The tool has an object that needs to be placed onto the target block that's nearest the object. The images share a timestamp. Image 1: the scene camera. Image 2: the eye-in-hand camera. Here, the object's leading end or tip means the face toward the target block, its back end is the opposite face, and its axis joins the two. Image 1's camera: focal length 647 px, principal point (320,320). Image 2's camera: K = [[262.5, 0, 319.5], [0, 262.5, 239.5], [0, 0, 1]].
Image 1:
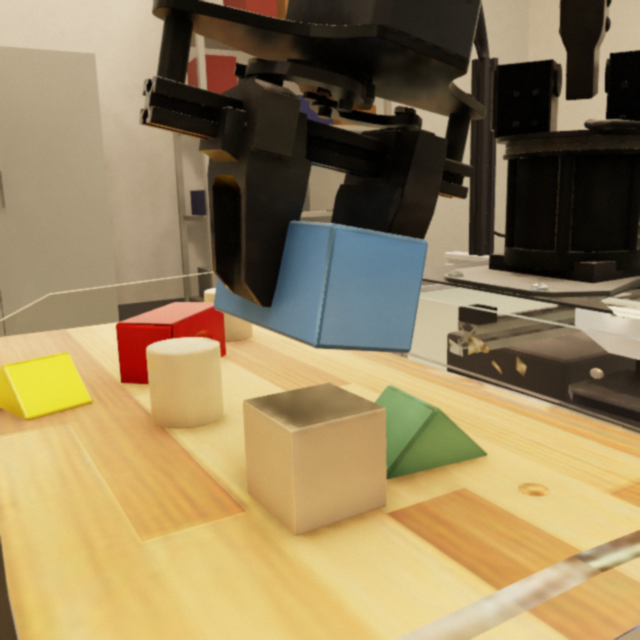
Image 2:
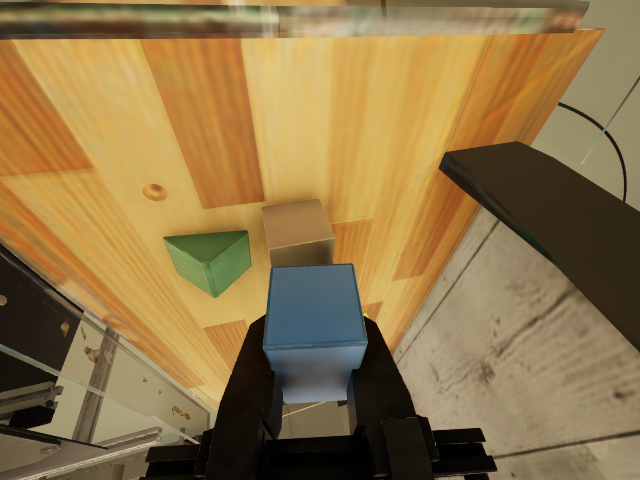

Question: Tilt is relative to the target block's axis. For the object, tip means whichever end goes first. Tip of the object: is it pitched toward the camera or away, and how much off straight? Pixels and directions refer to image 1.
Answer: Toward, 5°
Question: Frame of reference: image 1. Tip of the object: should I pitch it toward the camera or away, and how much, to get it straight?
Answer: Away, 5°
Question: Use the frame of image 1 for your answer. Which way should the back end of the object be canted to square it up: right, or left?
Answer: It should be canted left.
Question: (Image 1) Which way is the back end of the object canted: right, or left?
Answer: It's canted right.
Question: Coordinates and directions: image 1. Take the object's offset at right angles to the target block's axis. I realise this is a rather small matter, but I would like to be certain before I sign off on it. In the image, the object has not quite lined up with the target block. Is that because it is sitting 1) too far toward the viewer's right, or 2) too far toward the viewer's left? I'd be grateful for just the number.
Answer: 2
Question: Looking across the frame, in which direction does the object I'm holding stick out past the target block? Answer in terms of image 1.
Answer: To the left.
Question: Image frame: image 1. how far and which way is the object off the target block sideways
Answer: 2 mm left
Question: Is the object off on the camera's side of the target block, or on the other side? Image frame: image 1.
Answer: the other side
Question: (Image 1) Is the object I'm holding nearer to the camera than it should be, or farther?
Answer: It's farther than it should be.
